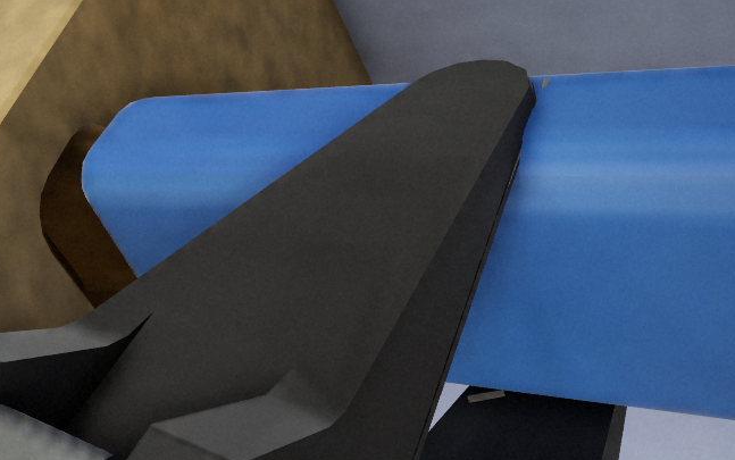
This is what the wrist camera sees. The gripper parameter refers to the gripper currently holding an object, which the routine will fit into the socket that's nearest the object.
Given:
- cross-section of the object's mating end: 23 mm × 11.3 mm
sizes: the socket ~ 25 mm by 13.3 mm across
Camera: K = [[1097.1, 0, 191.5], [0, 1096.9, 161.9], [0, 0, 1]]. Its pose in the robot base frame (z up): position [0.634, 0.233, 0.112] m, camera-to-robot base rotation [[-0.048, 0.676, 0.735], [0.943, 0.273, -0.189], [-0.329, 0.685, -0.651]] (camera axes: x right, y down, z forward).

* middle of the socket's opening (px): [133, 261]
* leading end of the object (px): [146, 227]
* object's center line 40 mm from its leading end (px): [627, 249]
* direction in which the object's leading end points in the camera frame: [-0.78, 0.00, 0.63]
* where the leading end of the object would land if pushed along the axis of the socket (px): [131, 228]

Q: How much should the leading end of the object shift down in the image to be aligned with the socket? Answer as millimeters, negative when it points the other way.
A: 3

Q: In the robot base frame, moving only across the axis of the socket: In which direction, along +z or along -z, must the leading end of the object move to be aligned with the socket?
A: +z

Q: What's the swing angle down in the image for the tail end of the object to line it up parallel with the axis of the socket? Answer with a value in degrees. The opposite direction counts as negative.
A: -6.5

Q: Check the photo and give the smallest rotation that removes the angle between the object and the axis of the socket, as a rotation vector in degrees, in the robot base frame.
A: [-7, -5, 1]

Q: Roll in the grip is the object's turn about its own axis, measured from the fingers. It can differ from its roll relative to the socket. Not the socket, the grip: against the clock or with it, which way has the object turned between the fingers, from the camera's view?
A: with

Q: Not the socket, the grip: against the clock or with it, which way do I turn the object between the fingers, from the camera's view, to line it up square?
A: against

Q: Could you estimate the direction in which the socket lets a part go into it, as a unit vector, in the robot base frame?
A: [0.52, -0.86, 0.00]

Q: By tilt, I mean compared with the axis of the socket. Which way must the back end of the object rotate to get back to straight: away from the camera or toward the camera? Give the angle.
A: Away from the camera, 5.8°

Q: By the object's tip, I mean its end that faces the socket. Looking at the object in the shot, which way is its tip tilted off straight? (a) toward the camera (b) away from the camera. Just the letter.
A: b

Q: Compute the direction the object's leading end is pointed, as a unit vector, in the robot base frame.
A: [0.50, -0.85, -0.15]
